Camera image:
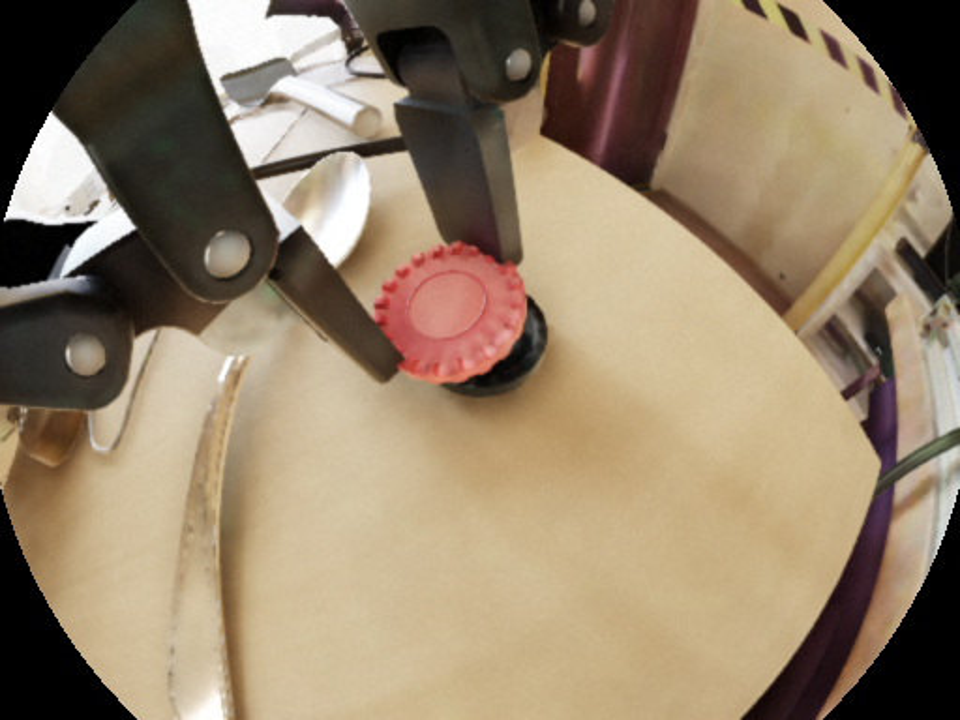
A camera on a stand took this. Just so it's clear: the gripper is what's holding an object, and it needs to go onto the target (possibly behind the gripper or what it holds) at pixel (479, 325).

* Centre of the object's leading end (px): (450, 313)
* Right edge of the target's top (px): (547, 322)
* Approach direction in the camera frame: [0.00, 0.52, 0.85]
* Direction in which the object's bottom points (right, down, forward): [0.18, 0.41, 0.90]
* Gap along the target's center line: 8 mm
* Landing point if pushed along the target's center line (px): (452, 334)
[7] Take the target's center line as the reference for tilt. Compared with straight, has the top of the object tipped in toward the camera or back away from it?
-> It has tipped 7 degrees in toward the camera.
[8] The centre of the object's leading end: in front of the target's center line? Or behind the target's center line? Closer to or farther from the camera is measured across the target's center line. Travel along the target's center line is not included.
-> In front
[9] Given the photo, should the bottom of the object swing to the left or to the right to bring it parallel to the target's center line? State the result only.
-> Left
